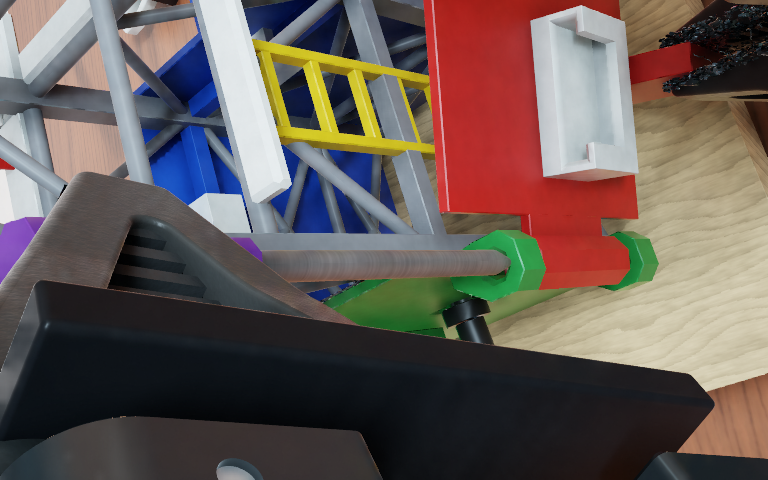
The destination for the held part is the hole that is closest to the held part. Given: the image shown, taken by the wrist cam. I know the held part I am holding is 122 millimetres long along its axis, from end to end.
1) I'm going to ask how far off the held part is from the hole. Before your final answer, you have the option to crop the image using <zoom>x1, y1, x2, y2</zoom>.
<zoom>410, 160, 560, 310</zoom>
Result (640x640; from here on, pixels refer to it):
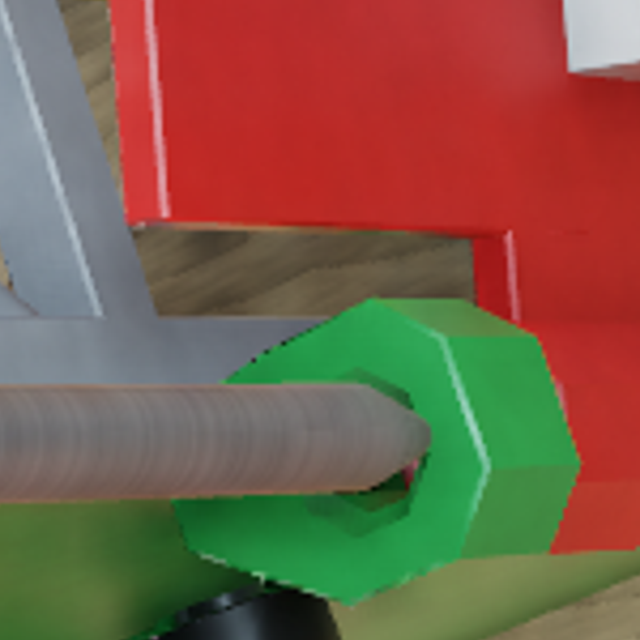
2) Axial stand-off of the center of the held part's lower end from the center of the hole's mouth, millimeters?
0.9 mm
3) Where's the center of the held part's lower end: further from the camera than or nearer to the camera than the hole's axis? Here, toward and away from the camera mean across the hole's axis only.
nearer
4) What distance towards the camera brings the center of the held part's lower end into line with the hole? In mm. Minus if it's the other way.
-4.8
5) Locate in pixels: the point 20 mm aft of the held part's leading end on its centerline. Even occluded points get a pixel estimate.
(198, 440)
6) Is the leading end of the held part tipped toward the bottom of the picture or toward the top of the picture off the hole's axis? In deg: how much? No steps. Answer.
0°
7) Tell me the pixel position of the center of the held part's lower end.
(418, 436)
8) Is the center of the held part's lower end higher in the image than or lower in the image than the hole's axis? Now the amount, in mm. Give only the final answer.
0.8 mm higher
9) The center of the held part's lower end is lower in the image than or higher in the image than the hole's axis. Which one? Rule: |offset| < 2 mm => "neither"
neither
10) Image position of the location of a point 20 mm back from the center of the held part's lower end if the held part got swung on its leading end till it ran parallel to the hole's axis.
(202, 443)
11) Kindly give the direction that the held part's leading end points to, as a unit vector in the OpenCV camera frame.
[0.68, 0.01, 0.73]
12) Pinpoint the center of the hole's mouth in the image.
(357, 452)
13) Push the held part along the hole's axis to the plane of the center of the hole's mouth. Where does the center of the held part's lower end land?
(426, 435)
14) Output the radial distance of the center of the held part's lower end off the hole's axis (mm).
4.9
